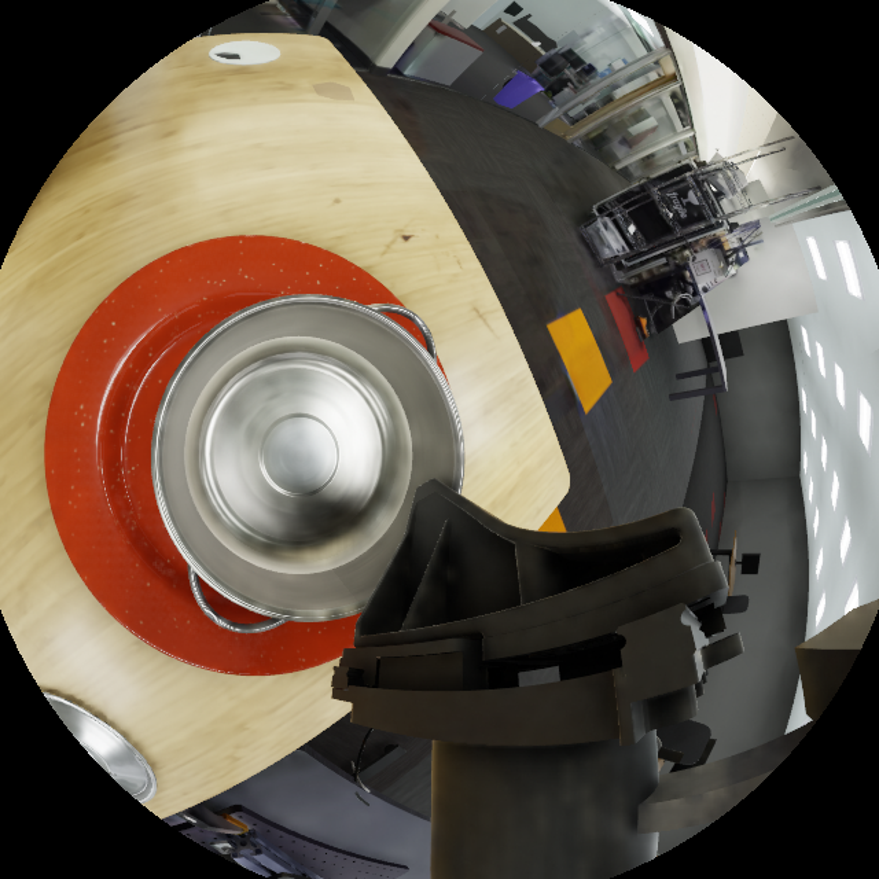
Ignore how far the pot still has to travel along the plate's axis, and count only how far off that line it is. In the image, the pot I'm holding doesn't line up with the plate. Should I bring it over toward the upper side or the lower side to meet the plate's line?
upper
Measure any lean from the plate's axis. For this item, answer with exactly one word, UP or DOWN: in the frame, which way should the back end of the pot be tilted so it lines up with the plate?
UP
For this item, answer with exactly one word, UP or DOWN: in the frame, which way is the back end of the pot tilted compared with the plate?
DOWN
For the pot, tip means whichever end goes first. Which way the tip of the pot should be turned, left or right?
It should be turned to the left.
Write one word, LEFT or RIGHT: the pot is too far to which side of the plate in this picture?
RIGHT
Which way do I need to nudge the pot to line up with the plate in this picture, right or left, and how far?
Left, 19.5 mm
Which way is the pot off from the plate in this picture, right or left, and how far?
Right, 19.5 mm
